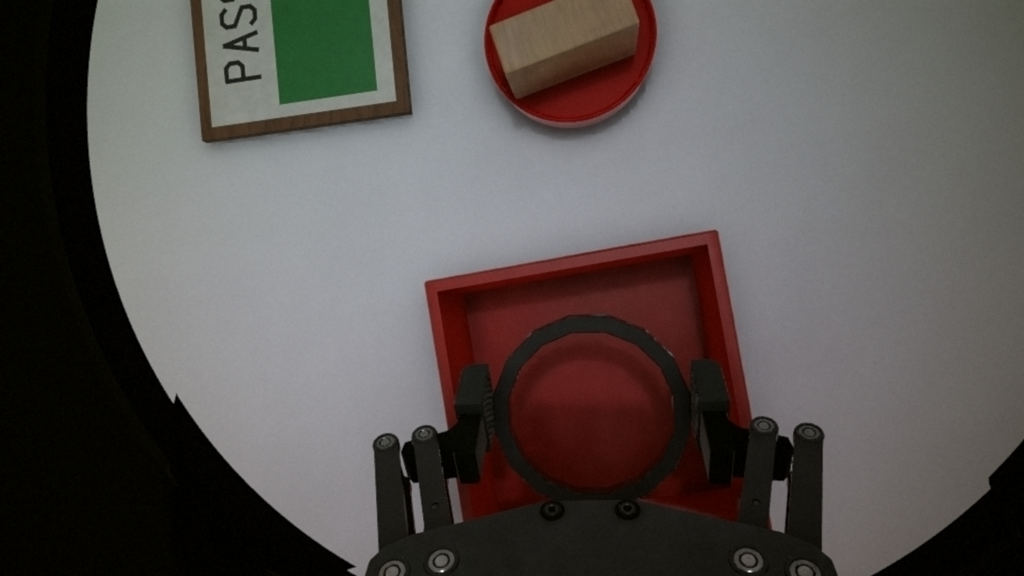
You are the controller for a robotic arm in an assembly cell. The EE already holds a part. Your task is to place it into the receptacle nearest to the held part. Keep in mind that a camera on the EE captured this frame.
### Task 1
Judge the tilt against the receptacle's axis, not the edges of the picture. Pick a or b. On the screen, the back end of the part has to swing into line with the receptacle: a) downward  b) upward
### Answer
b
